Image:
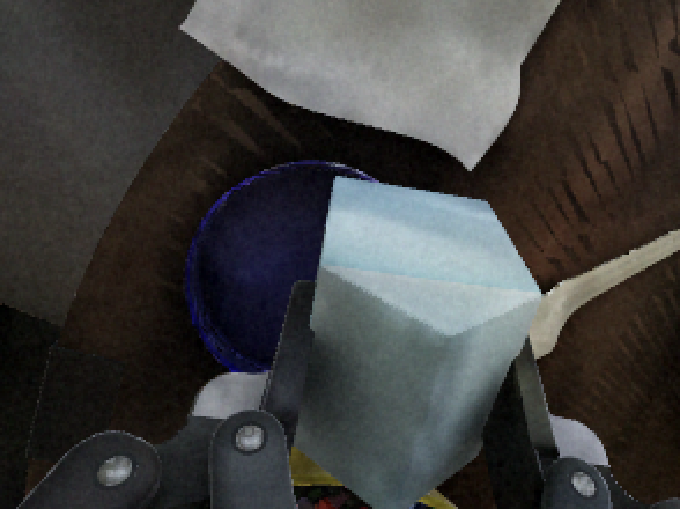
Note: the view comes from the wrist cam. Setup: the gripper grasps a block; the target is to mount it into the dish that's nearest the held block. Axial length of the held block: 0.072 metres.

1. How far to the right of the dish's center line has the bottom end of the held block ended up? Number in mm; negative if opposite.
30.1
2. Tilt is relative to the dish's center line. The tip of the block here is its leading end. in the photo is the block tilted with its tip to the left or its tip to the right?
right
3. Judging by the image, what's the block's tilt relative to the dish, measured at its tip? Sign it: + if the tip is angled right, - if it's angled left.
2°
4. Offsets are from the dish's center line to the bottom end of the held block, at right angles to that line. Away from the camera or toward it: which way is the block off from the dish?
toward
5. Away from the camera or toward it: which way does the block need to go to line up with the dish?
away
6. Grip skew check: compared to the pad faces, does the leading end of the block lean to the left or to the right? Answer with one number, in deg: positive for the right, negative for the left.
-2
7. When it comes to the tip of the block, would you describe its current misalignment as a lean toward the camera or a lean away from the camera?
Toward
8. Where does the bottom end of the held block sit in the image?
(395, 259)
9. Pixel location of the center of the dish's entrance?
(310, 284)
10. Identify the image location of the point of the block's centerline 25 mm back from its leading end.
(402, 303)
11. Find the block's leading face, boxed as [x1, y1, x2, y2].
[309, 173, 487, 331]
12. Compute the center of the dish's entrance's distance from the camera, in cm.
19.8 cm
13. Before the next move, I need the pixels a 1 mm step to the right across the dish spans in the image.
2.7
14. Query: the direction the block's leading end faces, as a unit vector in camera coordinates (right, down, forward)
[-0.10, -0.43, 0.90]
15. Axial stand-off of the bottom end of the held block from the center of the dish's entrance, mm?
Hard to tell from this far: about 27 to 48 mm. A closer look would settle it.
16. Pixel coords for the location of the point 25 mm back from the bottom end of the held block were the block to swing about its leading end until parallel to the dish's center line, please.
(405, 284)
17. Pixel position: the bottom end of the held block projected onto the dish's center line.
(305, 314)
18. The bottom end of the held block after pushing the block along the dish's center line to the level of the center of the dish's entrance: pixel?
(387, 237)
